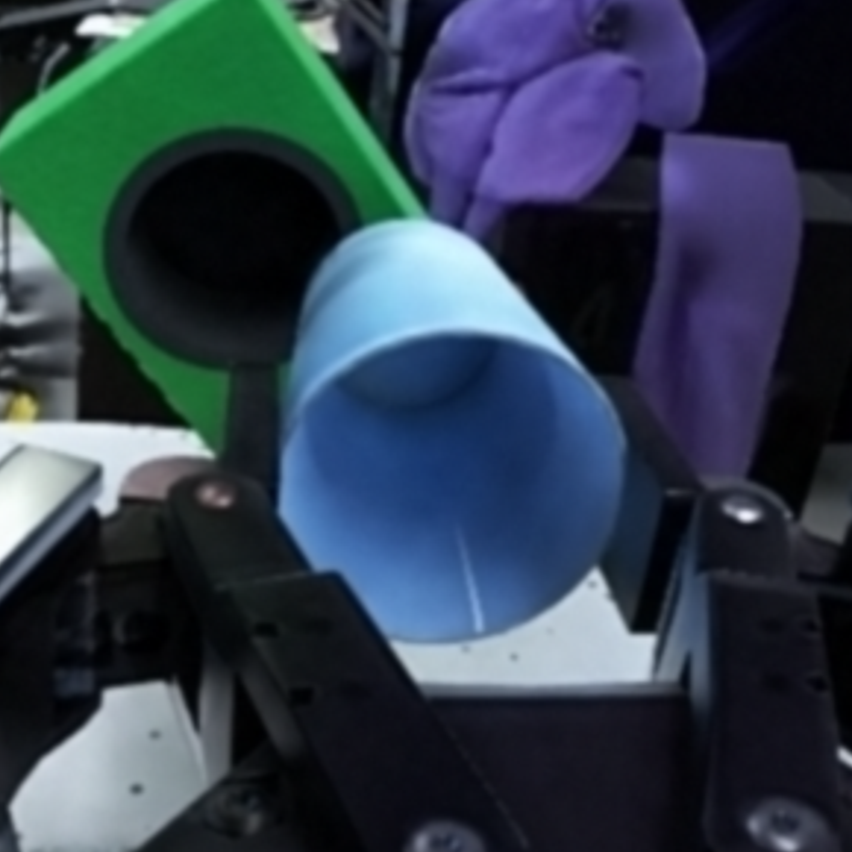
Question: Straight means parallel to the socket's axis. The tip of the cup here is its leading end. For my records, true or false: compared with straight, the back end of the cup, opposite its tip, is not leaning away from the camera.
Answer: True
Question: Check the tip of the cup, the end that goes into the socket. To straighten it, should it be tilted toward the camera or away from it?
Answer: Toward the camera
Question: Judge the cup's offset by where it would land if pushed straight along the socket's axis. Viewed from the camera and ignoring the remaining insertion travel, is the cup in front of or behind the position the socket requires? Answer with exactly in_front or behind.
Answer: behind
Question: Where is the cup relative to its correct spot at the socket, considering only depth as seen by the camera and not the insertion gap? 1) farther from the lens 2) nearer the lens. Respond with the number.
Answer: 1
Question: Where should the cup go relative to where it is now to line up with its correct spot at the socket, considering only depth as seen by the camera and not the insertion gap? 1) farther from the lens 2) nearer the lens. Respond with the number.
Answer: 2
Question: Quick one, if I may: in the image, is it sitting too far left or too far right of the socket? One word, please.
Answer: right
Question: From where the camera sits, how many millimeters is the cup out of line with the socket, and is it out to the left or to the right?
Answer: 31.7 mm, to the right
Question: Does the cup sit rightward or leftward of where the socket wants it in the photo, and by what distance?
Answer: Rightward, 31.7 mm
